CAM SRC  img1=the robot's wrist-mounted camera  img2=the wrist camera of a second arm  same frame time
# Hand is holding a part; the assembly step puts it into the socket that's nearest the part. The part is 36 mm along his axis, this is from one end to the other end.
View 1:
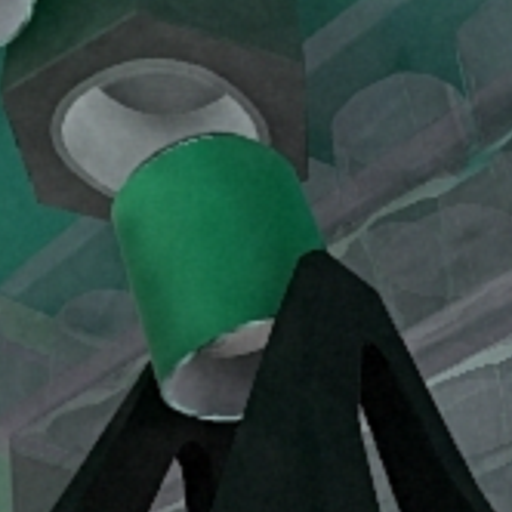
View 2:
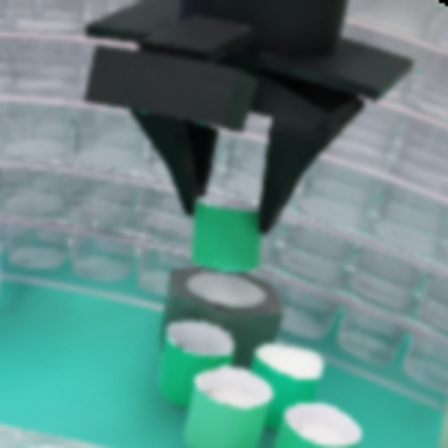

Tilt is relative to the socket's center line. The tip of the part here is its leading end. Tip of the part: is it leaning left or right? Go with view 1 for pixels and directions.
Left.
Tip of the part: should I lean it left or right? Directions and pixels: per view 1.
Right.
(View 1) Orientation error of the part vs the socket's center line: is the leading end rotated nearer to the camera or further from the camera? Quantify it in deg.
nearer, 2°
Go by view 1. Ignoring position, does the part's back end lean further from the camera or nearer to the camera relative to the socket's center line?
further
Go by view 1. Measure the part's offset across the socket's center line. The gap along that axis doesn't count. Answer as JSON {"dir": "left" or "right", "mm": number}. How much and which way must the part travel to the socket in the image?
{"dir": "left", "mm": 6}
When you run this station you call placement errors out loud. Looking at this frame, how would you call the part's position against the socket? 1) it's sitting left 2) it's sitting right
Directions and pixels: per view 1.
2
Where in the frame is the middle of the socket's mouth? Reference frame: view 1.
[161, 140]
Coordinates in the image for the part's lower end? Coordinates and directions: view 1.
[199, 179]
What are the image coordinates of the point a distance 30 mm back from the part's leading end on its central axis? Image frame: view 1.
[254, 338]
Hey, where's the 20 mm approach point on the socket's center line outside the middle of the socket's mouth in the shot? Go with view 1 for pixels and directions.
[161, 238]
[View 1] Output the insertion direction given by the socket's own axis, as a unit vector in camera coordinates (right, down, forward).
[-0.10, -0.76, 0.64]
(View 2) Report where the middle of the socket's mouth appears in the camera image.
[226, 289]
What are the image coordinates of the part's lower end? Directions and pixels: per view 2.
[224, 270]
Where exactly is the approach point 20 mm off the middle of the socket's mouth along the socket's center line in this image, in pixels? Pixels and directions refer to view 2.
[234, 255]
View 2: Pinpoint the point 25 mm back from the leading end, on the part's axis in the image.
[229, 223]
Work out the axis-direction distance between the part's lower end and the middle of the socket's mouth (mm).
8 mm
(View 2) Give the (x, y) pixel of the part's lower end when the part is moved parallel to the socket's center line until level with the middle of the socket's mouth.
[221, 283]
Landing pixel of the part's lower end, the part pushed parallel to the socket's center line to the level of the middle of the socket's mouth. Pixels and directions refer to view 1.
[198, 143]
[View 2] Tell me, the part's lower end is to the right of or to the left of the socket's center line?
left
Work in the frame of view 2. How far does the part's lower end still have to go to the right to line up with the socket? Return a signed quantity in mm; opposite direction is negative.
3
